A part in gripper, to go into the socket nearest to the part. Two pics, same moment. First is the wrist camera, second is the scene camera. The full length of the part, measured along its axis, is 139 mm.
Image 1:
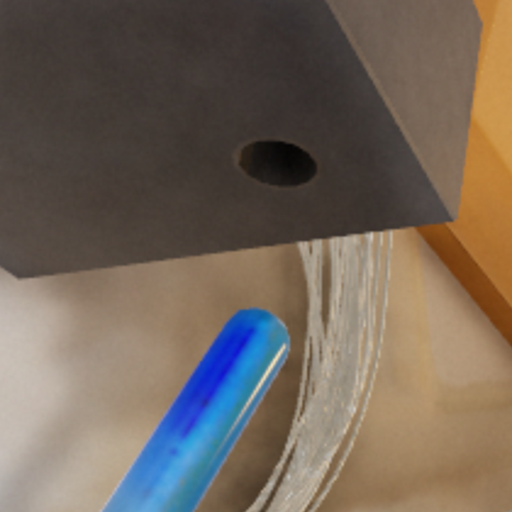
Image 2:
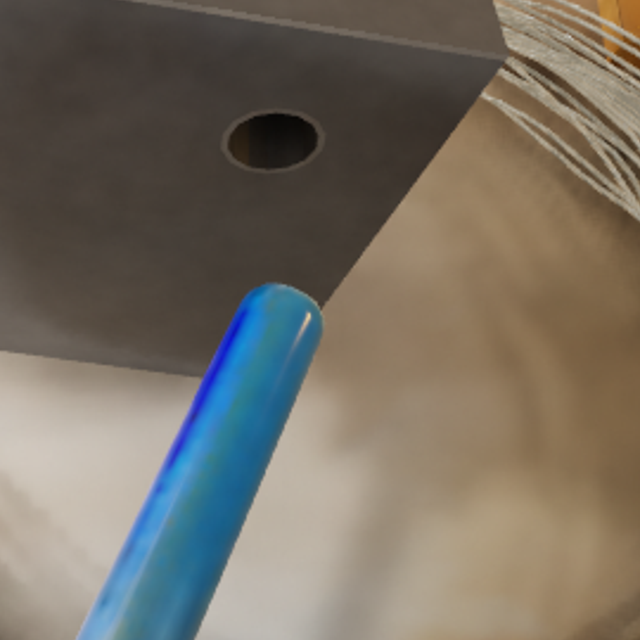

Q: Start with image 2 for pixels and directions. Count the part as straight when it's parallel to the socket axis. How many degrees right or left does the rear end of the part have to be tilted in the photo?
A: 24° right.
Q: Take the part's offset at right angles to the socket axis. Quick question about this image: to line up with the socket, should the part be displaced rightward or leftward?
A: It should be displaced leftward.
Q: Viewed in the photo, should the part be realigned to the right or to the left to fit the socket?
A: Left
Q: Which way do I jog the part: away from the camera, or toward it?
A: away
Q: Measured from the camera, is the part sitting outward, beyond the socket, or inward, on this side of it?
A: Inward
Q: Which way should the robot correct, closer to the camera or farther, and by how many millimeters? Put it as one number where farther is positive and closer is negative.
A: +2.9 mm
